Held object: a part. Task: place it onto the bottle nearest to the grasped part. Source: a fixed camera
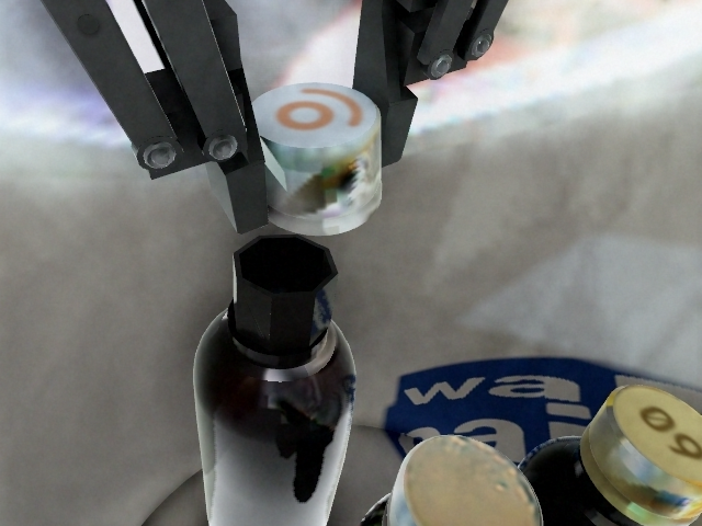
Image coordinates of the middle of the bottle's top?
(286, 263)
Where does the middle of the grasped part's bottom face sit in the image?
(317, 191)
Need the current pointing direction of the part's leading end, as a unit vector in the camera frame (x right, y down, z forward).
[-0.01, 0.69, 0.72]
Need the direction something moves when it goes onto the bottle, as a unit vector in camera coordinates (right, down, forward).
[-0.13, 0.79, 0.60]
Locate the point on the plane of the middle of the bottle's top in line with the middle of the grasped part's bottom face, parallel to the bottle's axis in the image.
(311, 244)
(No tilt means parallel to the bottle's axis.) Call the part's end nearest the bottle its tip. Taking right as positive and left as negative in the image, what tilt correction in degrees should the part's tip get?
-8°
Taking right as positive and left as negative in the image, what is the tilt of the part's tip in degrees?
8°
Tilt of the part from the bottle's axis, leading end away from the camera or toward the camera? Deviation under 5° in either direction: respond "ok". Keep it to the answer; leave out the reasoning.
Away
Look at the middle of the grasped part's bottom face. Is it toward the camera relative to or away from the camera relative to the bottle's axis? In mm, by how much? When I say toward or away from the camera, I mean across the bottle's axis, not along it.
8.7 mm away
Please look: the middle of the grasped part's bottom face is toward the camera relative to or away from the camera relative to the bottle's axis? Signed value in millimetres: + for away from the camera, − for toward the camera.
8.7
